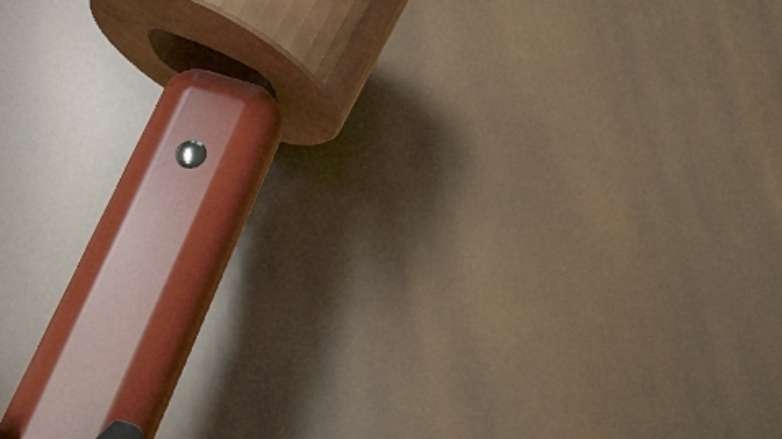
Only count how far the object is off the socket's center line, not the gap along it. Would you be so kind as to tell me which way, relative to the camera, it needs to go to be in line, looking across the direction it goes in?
Away from the camera

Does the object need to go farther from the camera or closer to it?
Farther from the camera, by 1.8 mm.

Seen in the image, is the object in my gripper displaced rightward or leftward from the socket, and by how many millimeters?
Rightward, 4.0 mm

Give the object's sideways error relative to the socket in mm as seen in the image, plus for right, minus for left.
+4.0 mm

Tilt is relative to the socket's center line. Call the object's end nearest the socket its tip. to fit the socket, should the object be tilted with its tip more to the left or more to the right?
right

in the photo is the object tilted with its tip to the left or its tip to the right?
left

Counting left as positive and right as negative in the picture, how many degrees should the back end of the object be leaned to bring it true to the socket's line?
5°

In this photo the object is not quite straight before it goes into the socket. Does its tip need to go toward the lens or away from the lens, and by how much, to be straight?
Toward the lens, 6°
